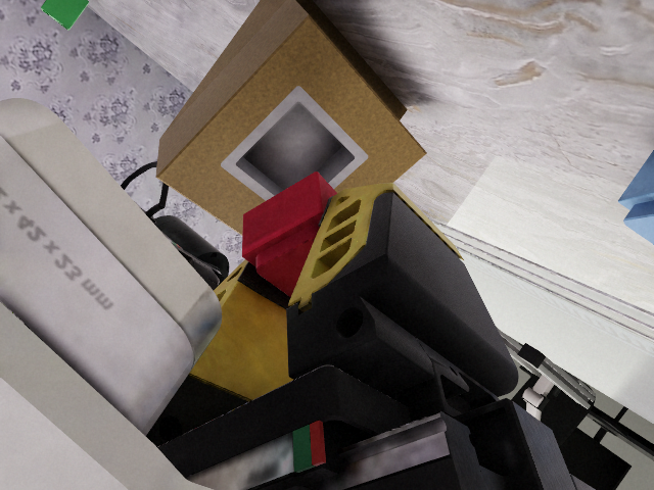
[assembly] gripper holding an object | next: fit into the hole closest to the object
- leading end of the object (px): (305, 219)
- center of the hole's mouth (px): (297, 160)
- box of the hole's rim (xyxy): [234, 100, 355, 212]
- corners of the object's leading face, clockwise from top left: (241, 214), (316, 170), (365, 223), (296, 259)
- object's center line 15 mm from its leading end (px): (308, 250)
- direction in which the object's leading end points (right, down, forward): [-0.10, -0.75, 0.66]

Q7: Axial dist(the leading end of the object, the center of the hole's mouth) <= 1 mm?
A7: no
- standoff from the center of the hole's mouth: 35 mm
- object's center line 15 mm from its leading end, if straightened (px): (314, 244)
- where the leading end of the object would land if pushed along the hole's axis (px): (289, 172)

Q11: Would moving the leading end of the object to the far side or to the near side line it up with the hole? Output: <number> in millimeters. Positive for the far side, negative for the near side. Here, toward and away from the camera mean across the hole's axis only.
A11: -4

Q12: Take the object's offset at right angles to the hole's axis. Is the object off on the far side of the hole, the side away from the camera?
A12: Yes

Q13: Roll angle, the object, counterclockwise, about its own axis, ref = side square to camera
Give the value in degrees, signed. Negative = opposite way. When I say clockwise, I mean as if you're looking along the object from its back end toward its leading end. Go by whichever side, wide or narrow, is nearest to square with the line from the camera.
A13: +32

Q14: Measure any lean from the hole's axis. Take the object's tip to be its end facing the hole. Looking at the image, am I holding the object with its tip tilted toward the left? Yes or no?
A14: No

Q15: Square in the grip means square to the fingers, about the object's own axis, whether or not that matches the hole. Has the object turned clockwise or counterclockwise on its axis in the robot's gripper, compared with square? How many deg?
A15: clockwise, 6 deg

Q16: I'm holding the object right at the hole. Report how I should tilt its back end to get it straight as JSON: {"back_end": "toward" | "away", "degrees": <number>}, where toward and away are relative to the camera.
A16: {"back_end": "toward", "degrees": 9}

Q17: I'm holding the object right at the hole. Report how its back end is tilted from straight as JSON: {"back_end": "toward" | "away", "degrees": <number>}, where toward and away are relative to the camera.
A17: {"back_end": "away", "degrees": 9}

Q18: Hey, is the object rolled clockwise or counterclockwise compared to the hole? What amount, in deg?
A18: clockwise, 6 deg
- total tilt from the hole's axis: 13 deg
